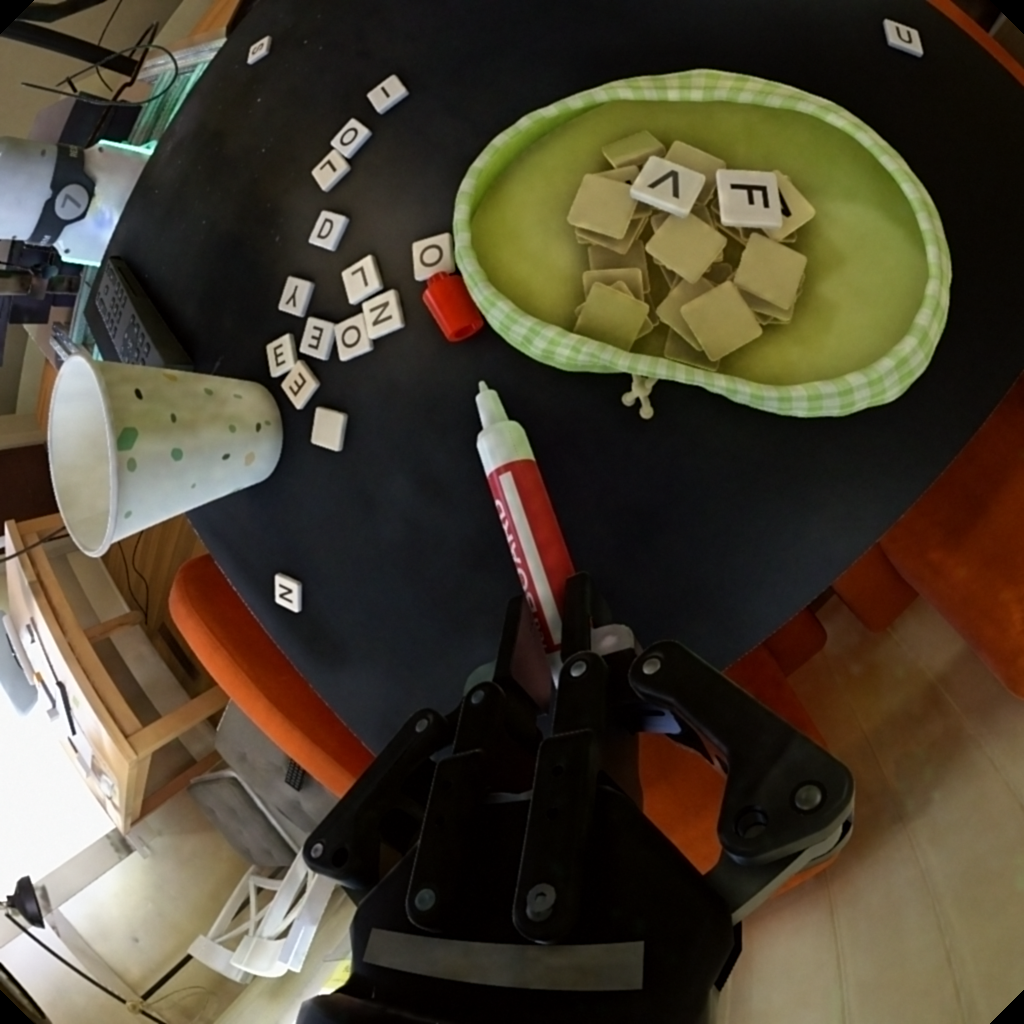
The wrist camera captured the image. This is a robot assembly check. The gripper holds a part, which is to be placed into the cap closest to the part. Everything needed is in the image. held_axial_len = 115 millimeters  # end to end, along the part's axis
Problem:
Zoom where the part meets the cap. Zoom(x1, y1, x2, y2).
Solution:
zoom(370, 260, 560, 450)
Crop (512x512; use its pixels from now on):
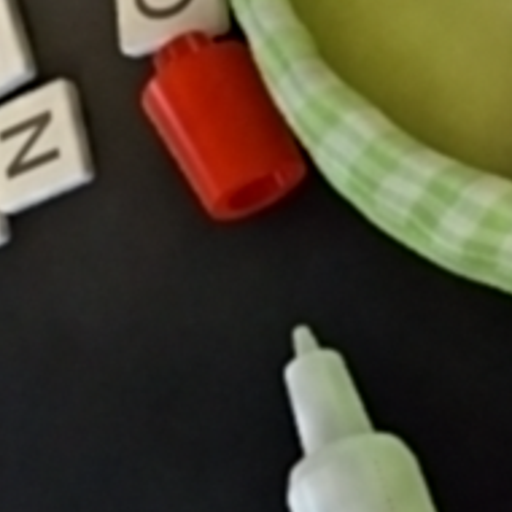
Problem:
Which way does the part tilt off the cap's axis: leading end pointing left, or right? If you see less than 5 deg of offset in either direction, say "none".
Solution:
Right
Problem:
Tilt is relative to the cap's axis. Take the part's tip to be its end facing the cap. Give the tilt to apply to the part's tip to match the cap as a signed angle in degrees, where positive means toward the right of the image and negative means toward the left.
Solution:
-7.2°
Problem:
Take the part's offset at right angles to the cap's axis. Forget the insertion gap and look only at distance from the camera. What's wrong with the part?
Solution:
Too close to the camera.
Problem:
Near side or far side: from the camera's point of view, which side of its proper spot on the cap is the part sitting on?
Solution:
Near side
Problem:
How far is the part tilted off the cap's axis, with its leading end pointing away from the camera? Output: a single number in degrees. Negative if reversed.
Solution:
+17.8
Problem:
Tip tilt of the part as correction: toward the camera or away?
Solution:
As correction, the tip should be tilted 17.8° toward the camera.
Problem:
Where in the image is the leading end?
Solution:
(300, 329)
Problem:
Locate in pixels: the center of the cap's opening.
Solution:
(259, 191)
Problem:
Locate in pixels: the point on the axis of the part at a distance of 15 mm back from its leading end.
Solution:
(330, 418)
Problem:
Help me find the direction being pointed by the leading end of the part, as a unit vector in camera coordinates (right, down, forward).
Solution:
[-0.30, -0.92, 0.26]
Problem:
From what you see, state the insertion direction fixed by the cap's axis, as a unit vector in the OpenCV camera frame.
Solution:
[-0.46, -0.89, -0.04]
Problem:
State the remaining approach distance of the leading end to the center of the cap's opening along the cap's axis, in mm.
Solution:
24.2 mm
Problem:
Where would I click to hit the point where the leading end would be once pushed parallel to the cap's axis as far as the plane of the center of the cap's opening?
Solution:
(225, 189)
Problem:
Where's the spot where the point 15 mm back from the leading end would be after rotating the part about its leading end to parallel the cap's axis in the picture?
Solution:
(348, 421)
